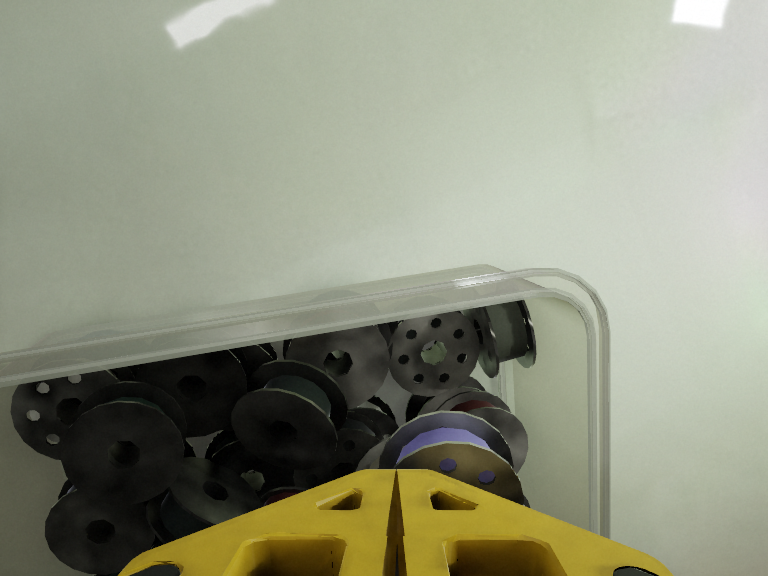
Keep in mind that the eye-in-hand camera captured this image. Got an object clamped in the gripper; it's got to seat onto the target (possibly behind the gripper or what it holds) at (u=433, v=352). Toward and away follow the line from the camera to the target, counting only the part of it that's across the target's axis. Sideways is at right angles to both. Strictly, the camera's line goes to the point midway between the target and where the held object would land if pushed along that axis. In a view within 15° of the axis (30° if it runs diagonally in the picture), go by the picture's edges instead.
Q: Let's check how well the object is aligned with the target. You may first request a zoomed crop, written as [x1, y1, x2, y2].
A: [220, 230, 560, 570]
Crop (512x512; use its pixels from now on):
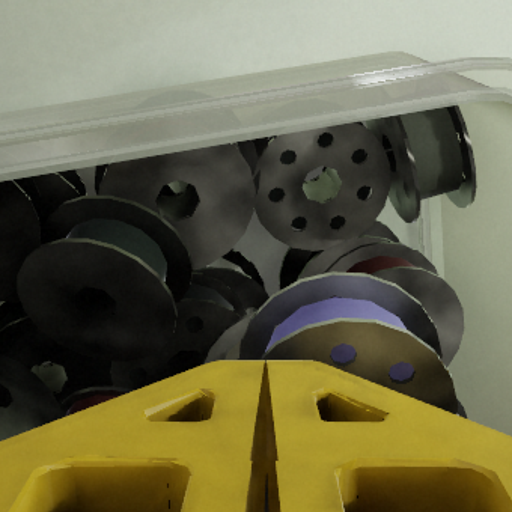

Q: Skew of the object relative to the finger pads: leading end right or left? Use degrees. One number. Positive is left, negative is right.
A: +2

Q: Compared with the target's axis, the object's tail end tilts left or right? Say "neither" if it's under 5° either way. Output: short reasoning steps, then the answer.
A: Leading end at (339, 360)
10 mm back along its center line: (349, 423)
If it were straight, that would be at (369, 417)
The difference has a component of 20.1 px left
At about 10.63 px/mm, that's 20.1 / 10.63 = 1.9 mm
Its tail end leans asin(1.9 / 10) = 11° that way, so its leading end points right
Answer: Left

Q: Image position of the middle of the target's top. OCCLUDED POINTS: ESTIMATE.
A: (322, 184)

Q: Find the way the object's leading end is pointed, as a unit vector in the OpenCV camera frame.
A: [-0.01, -0.35, 0.94]

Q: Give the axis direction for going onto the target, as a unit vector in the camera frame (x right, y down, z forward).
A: [-0.19, -0.29, 0.94]

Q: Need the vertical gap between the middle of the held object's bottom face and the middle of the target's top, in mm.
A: 43.6 mm

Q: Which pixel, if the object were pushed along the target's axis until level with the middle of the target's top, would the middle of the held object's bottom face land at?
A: (255, 197)
